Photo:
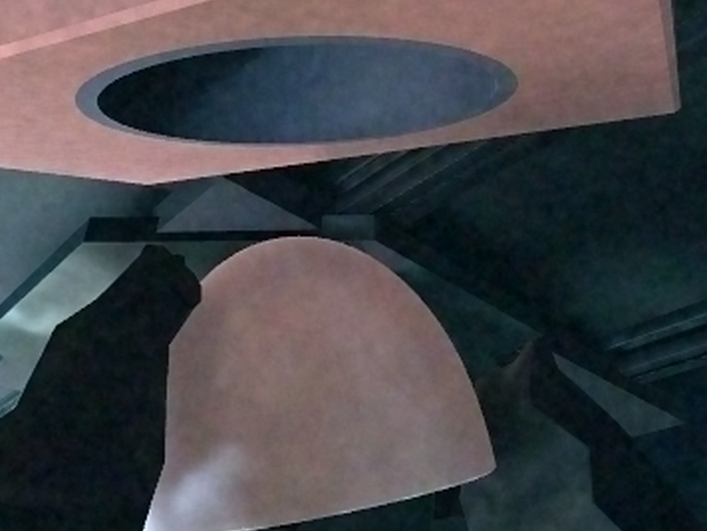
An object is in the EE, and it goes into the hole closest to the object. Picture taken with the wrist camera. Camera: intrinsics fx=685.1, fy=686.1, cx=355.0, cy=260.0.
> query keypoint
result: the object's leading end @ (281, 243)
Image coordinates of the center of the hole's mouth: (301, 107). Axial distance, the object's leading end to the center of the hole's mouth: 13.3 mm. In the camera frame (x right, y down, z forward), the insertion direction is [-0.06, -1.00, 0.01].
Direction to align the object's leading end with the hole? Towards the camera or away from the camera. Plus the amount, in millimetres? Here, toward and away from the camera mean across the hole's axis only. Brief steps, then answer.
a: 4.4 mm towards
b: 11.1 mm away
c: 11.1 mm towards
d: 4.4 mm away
Leading end at (281, 243), hole at (301, 107)
Gap along the axis ≈ 13.3 mm
Pushed straight in, it lands at (274, 130)
Its miss has a component of 22.1 px away from the camera
Scale that way ≈ 1.99 px/mm
Offset = 22.1 / 1.99 = 11.1 mm
Answer: c
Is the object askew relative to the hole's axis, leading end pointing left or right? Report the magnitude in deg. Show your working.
Leading end at (281, 243)
20 mm back along its center line: (308, 414)
If it were straight, that would be at (290, 413)
The difference has a component of 18.5 px right
At about 8.82 px/mm, that's 18.5 / 8.82 = 2.1 mm
Its rear end leans asin(2.1 / 20) = 6° that way, so its leading end points left
Answer: left, 6°
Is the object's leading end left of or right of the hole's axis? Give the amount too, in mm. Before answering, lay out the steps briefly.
Leading end at (281, 243), hole at (301, 107)
Gap along the axis ≈ 13.3 mm
Pushed straight in, it lands at (274, 130)
Its miss has a component of 28.1 px left
Scale that way ≈ 9.13 px/mm
Offset = 28.1 / 9.13 = 3.1 mm
Answer: left, 3.1 mm
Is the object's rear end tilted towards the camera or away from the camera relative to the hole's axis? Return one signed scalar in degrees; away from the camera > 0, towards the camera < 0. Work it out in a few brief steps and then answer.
If it were straight, the object would be seen about 88° from end-on
It's seen about 73° from end-on
Its rear end leans 88 - 73 = 15° towards the camera, so its leading end points away from the camera
Answer: -15
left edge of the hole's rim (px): (104, 114)
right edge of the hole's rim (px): (490, 100)
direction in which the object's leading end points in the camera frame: [-0.18, -0.95, 0.24]
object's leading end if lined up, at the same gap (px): (309, 237)
